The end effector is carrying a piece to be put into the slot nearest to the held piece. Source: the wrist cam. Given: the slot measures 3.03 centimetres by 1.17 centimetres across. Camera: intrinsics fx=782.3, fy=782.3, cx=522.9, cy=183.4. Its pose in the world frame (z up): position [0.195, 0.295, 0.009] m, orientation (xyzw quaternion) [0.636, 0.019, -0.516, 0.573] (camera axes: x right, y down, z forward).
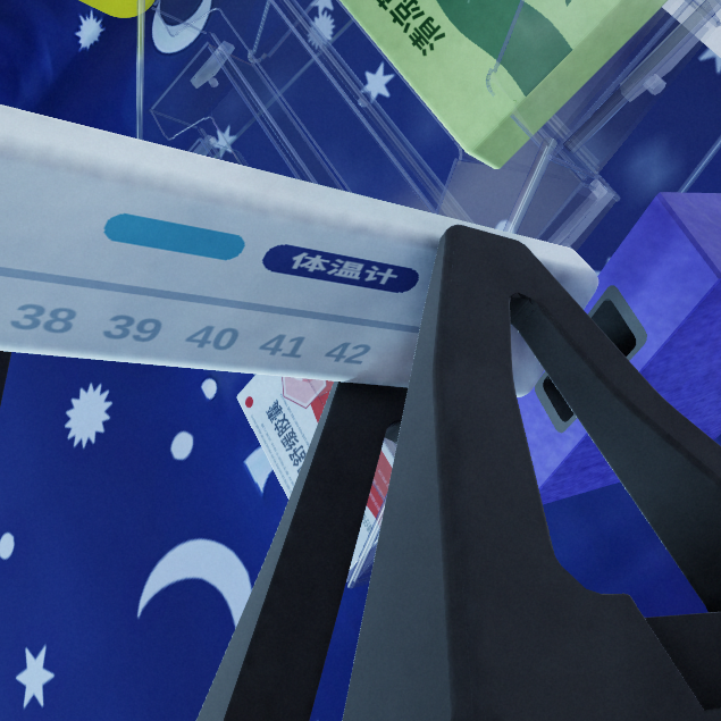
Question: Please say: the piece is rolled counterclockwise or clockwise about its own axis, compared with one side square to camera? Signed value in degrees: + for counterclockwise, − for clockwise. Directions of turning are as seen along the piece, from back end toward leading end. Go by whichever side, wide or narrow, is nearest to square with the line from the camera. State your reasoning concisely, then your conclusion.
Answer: Across its leading end, its midline runs from (525, 383) to (592, 265)
Square to the camera, that would run from (546, 400) to (569, 253)
So it's rolled about 30° clockwise
=> -30
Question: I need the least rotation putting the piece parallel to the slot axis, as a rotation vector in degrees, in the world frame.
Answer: [9, 3, -8]
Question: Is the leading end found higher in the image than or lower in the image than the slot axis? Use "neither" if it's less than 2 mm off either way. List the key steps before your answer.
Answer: Leading end at (557, 325), slot at (586, 364)
Gap along the axis ≈ 13.6 mm
Pushed straight in, it lands at (610, 319)
Its miss has a component of 41.4 px toward the top of the picture
Scale that way ≈ 5.1 px/mm
Offset = 41.4 / 5.1 = 8.1 mm
=> higher
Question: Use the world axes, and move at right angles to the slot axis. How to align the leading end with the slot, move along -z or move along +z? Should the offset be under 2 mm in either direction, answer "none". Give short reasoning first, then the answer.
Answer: Move toward the bottom of the picture ≈ 8.1 mm, along [0.79, -0.25, 0.56]
Move to the far side ≈ 9.3 mm, along [-0.61, -0.33, 0.72]
z: 8.1 × 0.56 + 9.3 × 0.72 = 11.2 mm
=> +z
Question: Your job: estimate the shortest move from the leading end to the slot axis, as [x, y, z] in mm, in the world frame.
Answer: [0.7, -5.1, 11.2]
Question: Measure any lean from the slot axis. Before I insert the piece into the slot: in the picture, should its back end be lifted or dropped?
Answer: Dropped
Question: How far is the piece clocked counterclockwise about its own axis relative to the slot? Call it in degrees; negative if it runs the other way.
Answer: 16
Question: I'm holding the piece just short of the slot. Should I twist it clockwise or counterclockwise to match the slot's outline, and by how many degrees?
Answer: Clockwise, 16 degrees.
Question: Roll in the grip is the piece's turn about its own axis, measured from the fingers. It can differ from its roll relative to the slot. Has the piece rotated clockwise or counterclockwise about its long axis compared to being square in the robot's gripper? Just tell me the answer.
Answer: counterclockwise
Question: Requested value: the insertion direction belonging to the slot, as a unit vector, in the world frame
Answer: [0.00, -0.91, -0.41]
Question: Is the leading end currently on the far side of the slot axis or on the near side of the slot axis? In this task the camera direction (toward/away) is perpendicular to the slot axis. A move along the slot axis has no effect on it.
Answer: near side
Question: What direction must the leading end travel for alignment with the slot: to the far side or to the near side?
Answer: far side
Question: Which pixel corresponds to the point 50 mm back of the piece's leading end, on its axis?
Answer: (304, 282)
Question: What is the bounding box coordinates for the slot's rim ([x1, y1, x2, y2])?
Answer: [542, 299, 634, 422]
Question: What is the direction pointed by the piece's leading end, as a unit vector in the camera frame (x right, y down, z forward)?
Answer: [0.78, 0.23, 0.58]
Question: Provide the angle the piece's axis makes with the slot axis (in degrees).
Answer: 12 degrees
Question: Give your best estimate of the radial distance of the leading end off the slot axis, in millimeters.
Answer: 12.4 mm
